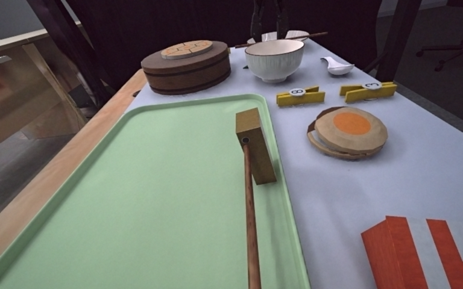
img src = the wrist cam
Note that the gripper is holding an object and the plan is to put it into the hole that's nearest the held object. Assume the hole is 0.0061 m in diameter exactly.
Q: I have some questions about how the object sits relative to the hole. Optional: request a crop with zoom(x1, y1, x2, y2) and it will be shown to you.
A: zoom(210, 60, 310, 160)
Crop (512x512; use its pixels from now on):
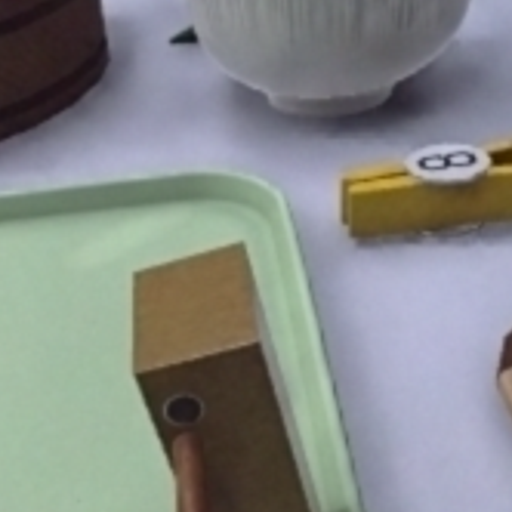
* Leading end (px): [188, 442]
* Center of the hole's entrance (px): [183, 410]
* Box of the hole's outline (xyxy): [166, 396, 201, 424]
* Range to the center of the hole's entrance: 17.8 cm
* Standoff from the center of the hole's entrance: 1 mm
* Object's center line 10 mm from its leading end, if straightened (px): [190, 480]
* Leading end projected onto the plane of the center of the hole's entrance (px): [188, 436]
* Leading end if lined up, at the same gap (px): [184, 415]
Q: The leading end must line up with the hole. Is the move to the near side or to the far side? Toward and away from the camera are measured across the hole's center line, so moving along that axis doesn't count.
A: Near side
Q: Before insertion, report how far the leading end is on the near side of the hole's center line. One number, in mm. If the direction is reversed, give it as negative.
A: -6
